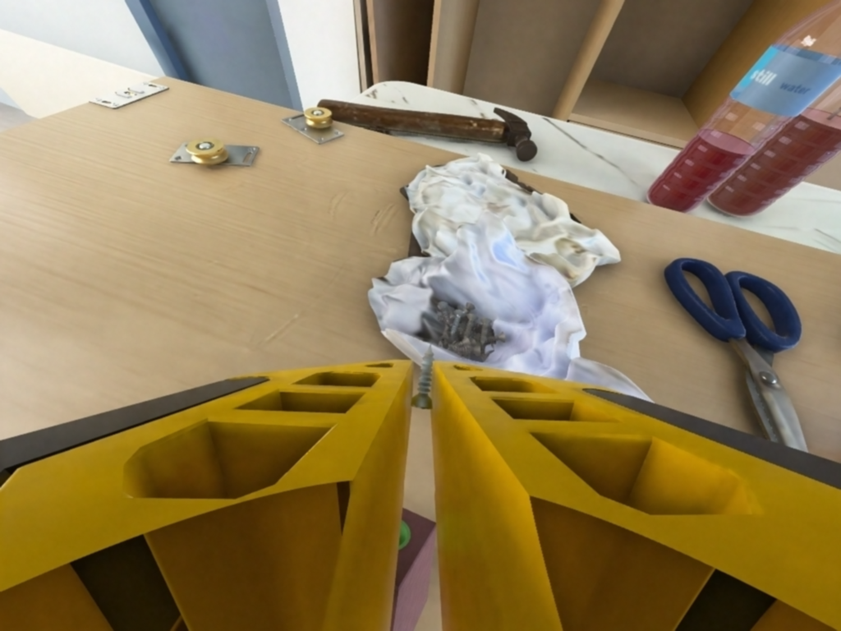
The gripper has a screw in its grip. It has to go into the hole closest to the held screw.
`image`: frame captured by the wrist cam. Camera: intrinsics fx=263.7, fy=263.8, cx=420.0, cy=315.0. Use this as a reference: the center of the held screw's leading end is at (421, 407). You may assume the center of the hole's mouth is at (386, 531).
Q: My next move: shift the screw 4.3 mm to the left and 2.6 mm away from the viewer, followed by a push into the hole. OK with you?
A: Yes. It's already straight, so go ahead.
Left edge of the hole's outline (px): (365, 528)
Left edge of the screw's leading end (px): (407, 405)
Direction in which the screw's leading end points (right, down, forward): [-0.15, 0.99, -0.08]
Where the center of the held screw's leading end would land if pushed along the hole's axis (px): (401, 542)
